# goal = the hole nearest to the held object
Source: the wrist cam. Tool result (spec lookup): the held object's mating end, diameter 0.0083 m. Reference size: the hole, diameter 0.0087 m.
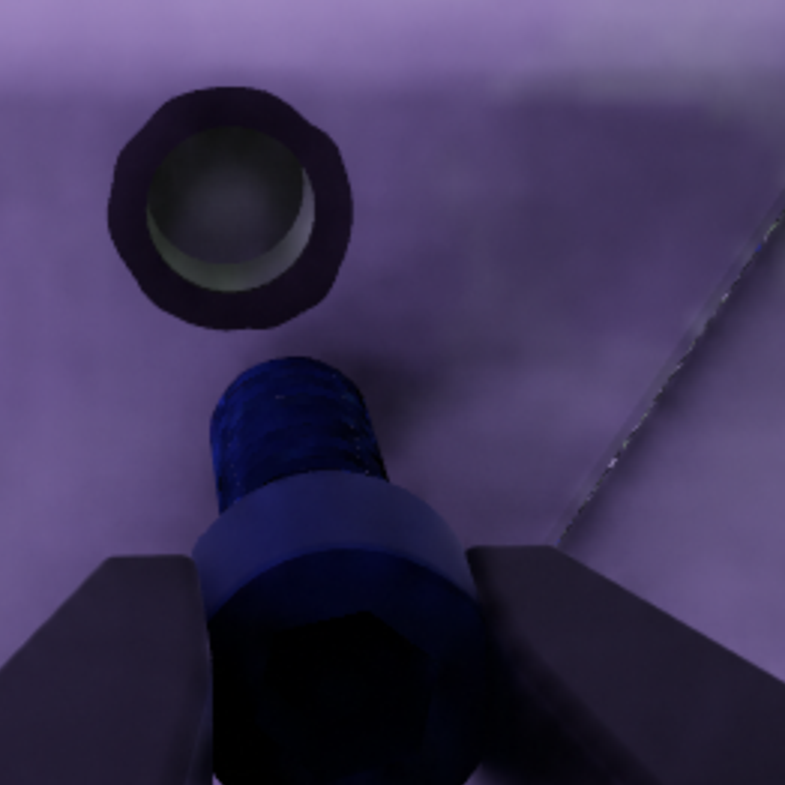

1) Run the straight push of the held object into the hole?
No. Tilt the held object's rear end 9 degrees toward the top of the picture, pivoting on its leading end. Shift the held object 3 mm left and 11 mm toward the top of the picture. Then slide it straight in.

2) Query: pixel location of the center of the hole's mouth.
[230, 210]

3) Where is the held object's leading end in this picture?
[289, 428]

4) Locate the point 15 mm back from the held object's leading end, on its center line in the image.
[315, 554]

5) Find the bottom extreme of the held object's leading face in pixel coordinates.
[287, 504]

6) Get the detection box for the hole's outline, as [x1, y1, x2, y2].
[146, 127, 315, 294]

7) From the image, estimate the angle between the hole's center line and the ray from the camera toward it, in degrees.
8

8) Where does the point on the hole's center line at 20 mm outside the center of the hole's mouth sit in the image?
[246, 273]

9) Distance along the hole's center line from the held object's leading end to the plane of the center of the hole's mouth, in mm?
Unclear from nearly end-on: probably 0 to 10 mm. A side view would help.

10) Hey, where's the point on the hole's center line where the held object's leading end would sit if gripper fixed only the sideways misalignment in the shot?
[231, 215]

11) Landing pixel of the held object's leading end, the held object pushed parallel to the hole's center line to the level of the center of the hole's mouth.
[287, 420]
